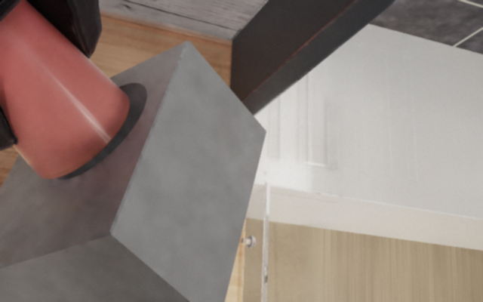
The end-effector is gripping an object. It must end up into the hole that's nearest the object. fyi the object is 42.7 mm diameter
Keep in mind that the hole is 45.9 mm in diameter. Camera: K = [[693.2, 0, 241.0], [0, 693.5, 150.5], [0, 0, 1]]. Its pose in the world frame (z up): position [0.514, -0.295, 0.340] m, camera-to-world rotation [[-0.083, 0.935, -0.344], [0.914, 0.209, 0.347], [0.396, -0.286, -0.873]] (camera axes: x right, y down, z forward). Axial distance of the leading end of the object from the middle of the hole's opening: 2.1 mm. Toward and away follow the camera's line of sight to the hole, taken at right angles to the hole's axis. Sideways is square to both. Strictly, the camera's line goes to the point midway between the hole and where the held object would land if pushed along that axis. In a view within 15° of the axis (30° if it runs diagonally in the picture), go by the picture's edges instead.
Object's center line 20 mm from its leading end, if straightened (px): (42, 96)
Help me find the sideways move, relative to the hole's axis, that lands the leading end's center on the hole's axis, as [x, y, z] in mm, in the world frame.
[-2.7, 3.0, 3.7]
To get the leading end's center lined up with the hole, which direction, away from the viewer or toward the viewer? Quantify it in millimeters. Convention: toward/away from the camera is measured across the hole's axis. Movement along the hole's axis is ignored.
Toward, 2.3 mm
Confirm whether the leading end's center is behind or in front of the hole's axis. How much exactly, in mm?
Behind, 2.3 mm
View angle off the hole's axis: 68°
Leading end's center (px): (82, 133)
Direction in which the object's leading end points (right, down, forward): [0.52, 0.66, 0.55]
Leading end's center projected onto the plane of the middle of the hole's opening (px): (86, 137)
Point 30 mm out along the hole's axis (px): (37, 72)
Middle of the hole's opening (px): (97, 129)
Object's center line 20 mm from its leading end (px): (45, 95)
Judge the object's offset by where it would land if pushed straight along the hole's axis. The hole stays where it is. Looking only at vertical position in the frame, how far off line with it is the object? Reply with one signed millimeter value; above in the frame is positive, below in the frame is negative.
-5.0 mm
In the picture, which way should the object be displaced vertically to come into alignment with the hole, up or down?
Up
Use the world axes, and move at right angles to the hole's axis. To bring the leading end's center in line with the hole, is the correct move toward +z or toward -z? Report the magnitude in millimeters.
+z, 3.7 mm
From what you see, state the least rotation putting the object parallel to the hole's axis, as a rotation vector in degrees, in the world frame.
[3, -1, 2]
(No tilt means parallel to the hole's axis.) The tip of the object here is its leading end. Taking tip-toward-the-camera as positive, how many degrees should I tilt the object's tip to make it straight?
2 degrees
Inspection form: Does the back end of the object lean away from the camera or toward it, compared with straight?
The back end leans 2° toward the camera.
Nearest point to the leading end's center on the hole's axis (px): (93, 125)
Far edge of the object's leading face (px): (66, 118)
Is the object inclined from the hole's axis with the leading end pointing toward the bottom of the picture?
Yes
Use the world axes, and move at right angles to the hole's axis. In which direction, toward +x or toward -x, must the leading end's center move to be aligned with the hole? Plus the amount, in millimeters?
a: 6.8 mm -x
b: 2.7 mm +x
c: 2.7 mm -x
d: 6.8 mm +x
c
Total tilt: 4°
